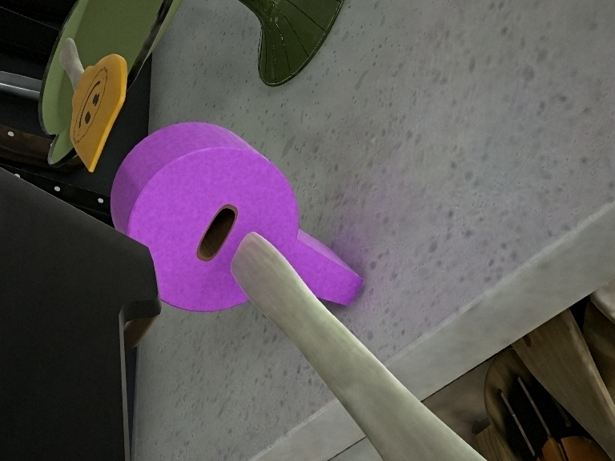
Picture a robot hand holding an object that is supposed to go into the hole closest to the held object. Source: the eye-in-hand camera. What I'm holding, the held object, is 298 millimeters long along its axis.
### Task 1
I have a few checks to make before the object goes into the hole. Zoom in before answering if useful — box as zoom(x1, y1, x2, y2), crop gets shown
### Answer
zoom(150, 190, 340, 380)
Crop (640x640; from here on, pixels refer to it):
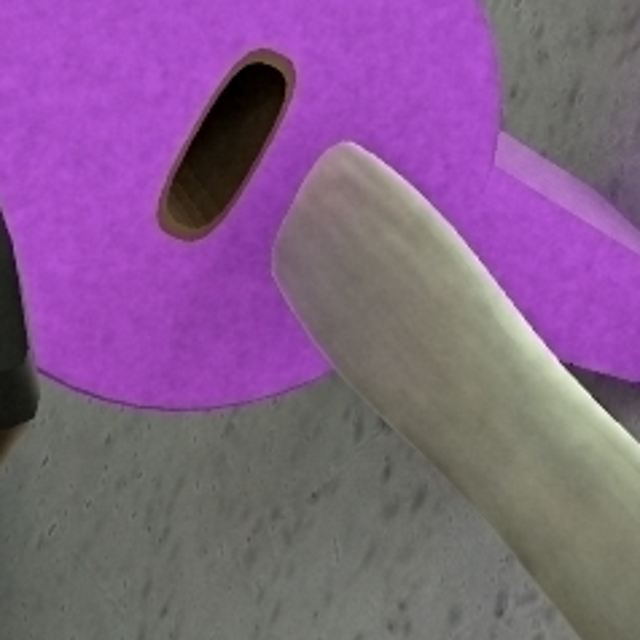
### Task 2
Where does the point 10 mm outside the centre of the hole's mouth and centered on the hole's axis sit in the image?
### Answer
(250, 176)
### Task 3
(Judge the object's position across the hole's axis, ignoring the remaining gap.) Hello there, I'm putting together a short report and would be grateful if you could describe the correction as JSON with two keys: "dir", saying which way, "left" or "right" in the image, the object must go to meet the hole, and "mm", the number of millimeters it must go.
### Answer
{"dir": "left", "mm": 4.5}
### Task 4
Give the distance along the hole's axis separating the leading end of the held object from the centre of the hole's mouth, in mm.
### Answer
18.9
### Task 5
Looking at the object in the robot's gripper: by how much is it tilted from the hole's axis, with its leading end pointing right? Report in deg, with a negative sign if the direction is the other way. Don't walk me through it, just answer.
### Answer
3
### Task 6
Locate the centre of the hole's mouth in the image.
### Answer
(226, 145)
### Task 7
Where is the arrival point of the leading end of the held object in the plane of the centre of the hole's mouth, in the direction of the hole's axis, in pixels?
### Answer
(262, 143)
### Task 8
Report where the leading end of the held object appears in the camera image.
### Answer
(309, 202)
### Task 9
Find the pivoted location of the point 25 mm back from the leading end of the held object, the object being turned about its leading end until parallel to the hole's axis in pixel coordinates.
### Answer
(381, 290)
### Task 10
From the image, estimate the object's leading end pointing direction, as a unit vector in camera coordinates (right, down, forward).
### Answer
[-0.33, -0.27, 0.91]
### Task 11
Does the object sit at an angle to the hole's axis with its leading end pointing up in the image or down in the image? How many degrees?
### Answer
6° down
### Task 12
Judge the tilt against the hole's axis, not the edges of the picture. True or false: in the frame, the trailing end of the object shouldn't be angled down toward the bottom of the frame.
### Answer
False
